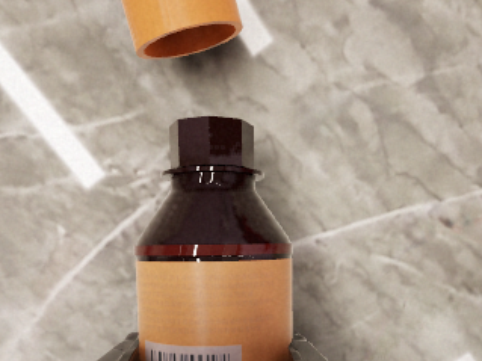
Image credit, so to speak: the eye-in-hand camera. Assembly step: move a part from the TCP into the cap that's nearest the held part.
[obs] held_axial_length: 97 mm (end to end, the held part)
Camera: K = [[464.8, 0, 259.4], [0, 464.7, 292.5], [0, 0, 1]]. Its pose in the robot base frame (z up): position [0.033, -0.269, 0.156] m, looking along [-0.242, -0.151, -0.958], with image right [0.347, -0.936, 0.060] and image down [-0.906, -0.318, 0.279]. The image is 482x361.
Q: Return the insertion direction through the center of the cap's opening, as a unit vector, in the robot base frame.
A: [0.82, 0.57, 0.00]
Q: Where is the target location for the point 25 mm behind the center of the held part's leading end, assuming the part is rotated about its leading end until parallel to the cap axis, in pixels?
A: (235, 214)
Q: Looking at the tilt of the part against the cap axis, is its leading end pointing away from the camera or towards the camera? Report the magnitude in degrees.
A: 10° away
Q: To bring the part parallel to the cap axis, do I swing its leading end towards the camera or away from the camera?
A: towards
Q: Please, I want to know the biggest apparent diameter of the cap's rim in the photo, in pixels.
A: 94
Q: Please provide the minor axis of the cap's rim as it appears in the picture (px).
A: 24
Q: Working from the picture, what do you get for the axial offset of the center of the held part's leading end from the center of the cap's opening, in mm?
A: 20.9
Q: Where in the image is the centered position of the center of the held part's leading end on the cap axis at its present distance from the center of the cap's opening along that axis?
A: (212, 125)
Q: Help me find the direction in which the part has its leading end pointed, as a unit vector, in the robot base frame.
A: [0.92, 0.34, -0.18]
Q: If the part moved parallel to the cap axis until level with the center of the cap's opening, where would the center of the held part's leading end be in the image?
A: (189, 43)
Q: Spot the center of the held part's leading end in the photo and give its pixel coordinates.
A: (211, 125)
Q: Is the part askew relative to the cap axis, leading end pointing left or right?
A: right
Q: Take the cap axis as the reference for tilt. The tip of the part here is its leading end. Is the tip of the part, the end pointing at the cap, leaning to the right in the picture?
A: Yes
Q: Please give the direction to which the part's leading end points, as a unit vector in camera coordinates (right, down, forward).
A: [-0.01, -0.99, -0.11]
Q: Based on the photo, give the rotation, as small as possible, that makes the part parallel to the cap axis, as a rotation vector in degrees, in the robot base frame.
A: [6, -8, 14]
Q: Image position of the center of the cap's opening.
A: (190, 41)
